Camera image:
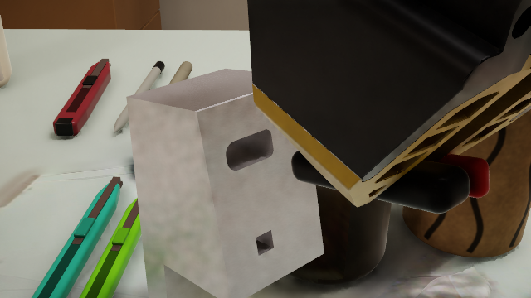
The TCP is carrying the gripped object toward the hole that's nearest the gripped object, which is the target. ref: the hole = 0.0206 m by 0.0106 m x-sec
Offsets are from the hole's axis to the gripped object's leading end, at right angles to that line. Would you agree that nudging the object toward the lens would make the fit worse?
Yes
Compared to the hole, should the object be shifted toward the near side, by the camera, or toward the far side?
Toward the far side, 1.6 mm.
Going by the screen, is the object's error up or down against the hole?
The error is up on the screen.
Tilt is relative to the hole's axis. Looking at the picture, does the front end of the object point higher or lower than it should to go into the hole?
lower
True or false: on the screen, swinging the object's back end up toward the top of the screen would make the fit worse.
True
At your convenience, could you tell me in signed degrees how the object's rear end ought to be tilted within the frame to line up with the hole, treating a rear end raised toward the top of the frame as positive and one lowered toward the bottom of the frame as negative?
-3°
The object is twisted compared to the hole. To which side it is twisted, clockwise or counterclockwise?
Clockwise
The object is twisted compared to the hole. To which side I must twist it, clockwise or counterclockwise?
Counterclockwise
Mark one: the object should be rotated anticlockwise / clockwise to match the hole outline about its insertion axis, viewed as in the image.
anticlockwise
